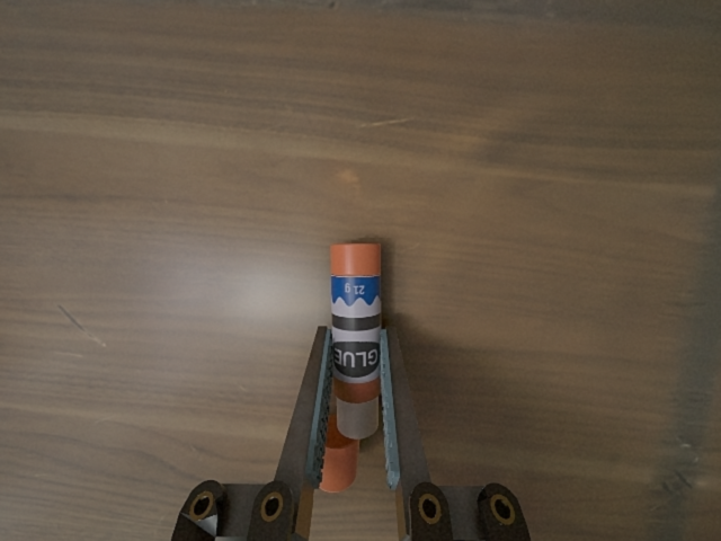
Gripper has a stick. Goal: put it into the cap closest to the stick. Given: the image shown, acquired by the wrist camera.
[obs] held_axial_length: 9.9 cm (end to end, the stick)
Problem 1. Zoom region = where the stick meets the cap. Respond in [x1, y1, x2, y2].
[300, 290, 500, 490]
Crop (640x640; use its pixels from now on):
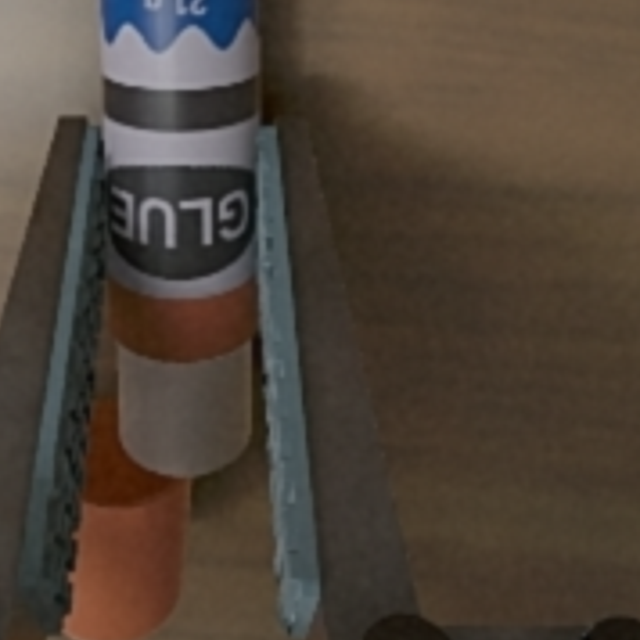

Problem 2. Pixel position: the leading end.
[185, 425]

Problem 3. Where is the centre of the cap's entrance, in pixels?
[120, 447]

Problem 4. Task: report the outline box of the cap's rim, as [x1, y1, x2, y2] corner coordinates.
[52, 402, 184, 501]

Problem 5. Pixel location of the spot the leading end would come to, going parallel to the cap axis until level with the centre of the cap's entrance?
[182, 458]

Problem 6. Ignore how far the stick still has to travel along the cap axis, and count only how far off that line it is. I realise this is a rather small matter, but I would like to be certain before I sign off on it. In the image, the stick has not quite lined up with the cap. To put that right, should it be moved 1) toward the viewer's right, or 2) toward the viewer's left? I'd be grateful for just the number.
2

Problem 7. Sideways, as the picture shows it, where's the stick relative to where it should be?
Too far right

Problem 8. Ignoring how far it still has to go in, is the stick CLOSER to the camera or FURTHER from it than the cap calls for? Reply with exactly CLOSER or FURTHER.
CLOSER

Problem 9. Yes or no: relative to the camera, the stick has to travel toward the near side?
No

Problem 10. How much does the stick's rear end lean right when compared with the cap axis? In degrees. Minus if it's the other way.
-5
